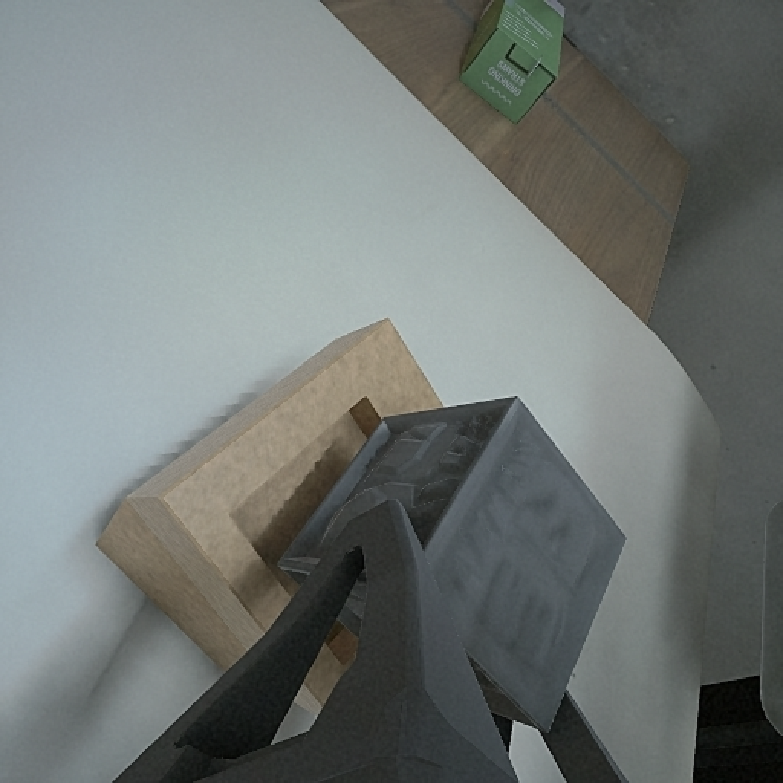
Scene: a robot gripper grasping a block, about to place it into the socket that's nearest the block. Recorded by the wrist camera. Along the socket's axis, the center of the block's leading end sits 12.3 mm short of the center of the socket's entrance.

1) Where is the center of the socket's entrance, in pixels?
(354, 524)
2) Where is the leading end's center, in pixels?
(391, 544)
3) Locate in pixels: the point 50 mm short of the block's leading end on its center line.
(521, 558)
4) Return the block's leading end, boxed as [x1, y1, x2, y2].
[275, 416, 483, 678]
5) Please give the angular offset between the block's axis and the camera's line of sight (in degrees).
37°
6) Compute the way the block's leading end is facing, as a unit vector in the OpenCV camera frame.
[-0.60, 0.13, 0.79]
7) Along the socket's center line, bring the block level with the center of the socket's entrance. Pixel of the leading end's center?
(369, 542)
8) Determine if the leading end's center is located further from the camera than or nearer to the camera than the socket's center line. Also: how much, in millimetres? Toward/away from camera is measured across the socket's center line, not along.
further, 5.7 mm
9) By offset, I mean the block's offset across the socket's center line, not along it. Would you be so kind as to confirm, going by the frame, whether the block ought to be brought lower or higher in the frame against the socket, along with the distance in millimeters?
Higher, 5.0 mm
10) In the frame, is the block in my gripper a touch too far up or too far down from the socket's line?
down
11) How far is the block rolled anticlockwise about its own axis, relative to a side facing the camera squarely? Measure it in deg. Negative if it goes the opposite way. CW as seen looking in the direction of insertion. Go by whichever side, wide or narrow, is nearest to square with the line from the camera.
-33
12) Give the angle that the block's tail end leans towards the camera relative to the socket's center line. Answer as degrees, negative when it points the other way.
-2
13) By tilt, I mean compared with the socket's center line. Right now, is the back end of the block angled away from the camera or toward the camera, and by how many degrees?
Away from the camera, 2 degrees
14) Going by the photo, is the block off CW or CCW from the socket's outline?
It's off 11° CCW.
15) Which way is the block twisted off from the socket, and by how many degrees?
Counterclockwise, 11°
